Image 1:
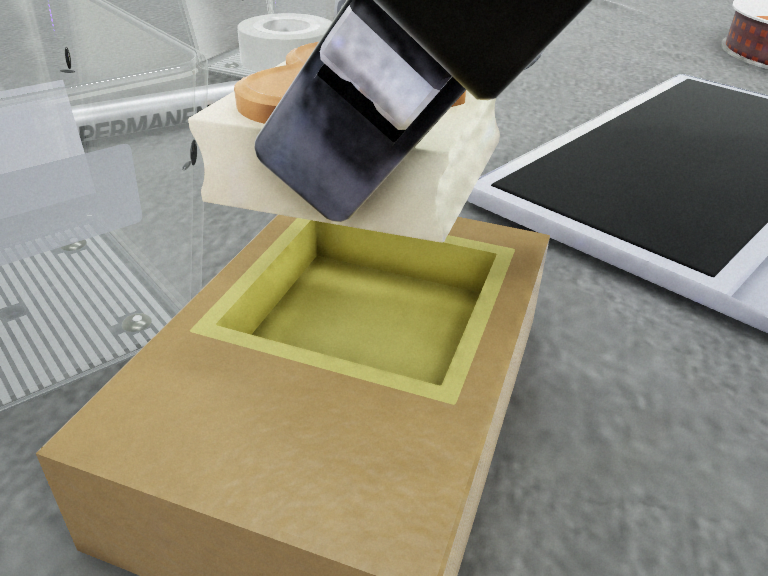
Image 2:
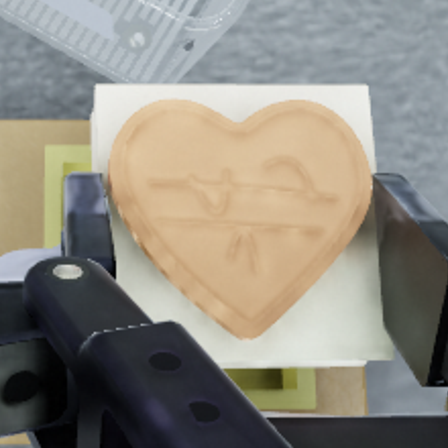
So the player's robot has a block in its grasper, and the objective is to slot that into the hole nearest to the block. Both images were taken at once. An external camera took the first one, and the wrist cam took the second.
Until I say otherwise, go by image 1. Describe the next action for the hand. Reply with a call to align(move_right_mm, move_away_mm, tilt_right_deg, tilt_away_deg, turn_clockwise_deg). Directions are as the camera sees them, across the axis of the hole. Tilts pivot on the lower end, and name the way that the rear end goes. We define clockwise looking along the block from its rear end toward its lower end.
align(1.2, -6.6, 2, -2, 1)
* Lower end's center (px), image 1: [363, 169]
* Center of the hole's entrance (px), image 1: [367, 286]
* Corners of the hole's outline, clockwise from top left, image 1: [315, 215], [497, 253], [441, 386], [214, 324]
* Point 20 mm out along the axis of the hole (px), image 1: [368, 213]
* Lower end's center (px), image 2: [222, 237]
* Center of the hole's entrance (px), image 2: [176, 273]
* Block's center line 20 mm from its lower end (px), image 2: [243, 214]
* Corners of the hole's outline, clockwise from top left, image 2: [62, 162], [285, 163], [297, 389], [61, 390]
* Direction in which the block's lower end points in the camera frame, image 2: [-0.04, 0.26, 0.97]
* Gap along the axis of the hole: 27.3 mm
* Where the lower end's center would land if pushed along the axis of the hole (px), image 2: [201, 257]
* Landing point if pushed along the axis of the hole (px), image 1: [362, 270]

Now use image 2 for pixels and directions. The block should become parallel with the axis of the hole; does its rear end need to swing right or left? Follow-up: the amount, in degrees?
Left, 1°
